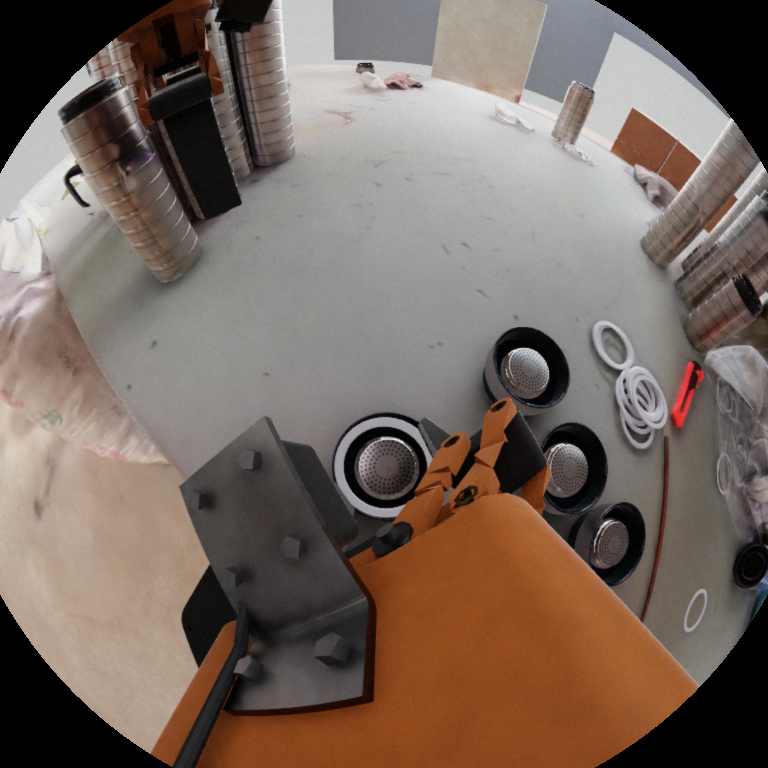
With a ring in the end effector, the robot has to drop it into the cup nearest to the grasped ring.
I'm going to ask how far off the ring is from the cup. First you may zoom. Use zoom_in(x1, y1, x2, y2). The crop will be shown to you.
zoom_in(290, 320, 520, 550)
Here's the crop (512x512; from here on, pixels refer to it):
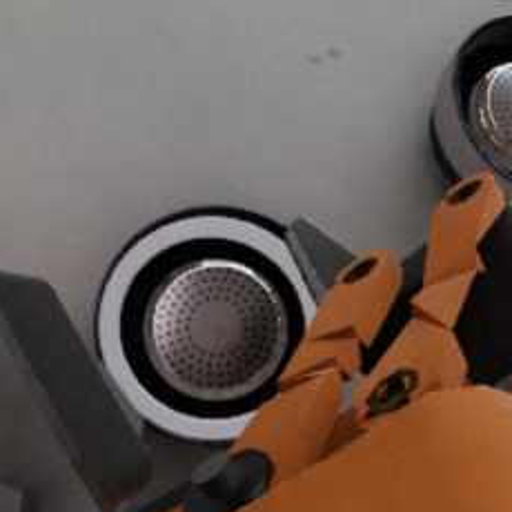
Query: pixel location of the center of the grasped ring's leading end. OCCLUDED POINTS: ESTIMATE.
(211, 330)
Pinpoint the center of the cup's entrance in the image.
(218, 324)
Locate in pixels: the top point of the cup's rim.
(218, 209)
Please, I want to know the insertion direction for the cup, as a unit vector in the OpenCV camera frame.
[-0.04, 0.36, 0.93]
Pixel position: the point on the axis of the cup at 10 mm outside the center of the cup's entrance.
(220, 320)
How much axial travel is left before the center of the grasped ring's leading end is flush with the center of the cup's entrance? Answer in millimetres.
Hard to tell from nearly end-on: probably 3 to 22 mm. A side view would help.
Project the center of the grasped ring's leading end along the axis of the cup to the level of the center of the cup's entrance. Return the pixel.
(209, 333)
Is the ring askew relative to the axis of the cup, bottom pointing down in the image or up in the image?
Up
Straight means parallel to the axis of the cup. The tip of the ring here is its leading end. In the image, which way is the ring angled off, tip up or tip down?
Tip up
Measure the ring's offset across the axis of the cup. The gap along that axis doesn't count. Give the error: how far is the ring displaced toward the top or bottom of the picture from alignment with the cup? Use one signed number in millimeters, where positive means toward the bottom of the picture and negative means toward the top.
+2.6 mm
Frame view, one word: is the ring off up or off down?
down
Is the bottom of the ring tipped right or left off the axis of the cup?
Right
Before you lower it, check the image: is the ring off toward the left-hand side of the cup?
Yes
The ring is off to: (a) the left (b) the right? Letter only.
a
